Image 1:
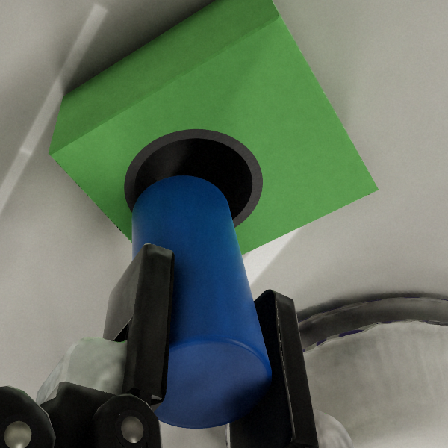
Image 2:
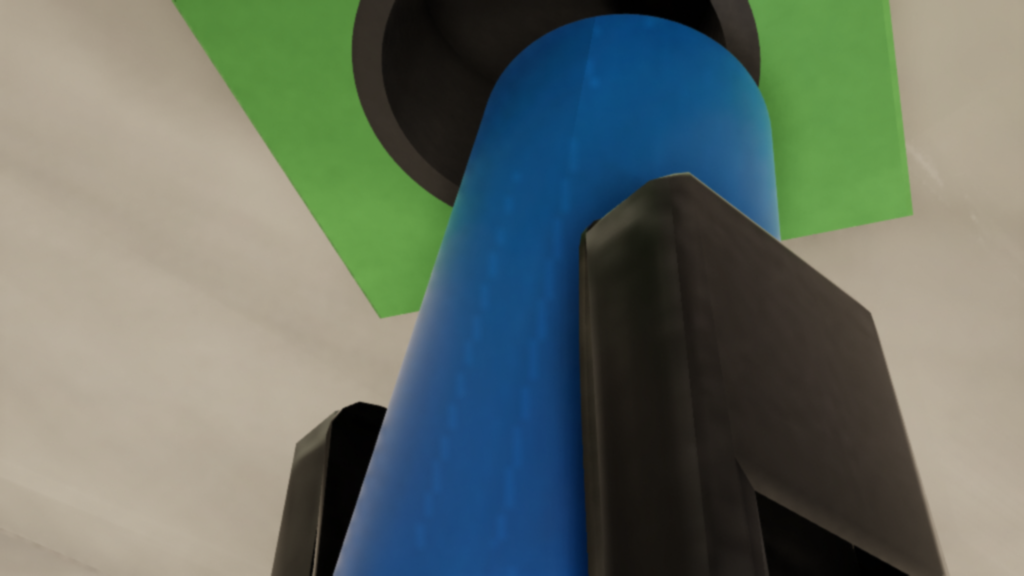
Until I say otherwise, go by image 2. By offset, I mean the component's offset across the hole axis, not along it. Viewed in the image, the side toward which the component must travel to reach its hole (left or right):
Left
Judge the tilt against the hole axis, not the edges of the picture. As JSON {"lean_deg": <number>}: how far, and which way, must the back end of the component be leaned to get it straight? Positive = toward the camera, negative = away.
{"lean_deg": -3}
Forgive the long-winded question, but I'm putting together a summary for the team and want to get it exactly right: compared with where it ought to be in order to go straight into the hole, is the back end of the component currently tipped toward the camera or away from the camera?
Toward
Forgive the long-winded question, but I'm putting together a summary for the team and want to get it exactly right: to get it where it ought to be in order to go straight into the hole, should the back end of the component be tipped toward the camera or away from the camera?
Away
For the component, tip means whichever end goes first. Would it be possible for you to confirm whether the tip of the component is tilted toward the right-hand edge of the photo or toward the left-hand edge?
It is tilted toward the right-hand edge.
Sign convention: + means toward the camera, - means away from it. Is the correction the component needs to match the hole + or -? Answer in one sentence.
The correction is +.
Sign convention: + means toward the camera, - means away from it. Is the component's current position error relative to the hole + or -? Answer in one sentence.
The error is -.
